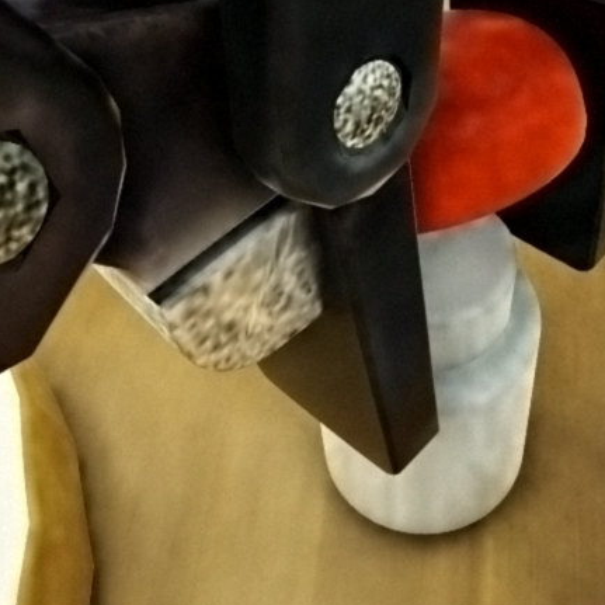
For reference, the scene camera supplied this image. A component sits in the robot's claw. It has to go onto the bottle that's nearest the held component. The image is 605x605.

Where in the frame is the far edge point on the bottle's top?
(426, 184)

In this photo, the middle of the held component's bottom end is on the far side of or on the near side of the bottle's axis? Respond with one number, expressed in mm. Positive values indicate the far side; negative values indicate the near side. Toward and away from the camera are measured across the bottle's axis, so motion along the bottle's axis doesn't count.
-2.6

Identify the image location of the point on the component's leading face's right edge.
(586, 118)

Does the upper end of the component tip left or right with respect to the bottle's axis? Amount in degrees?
16° left

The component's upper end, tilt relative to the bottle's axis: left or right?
Left

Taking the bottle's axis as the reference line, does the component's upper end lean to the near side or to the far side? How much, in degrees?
12° to the far side

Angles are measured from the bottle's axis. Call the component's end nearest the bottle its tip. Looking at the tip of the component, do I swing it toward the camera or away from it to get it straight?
Away

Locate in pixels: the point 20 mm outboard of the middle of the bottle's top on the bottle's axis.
(427, 110)

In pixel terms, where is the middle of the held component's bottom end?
(435, 149)

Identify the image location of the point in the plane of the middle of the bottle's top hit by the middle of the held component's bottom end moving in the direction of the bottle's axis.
(432, 265)

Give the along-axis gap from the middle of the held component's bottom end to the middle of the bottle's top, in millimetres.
17.2

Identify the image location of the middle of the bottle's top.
(425, 248)
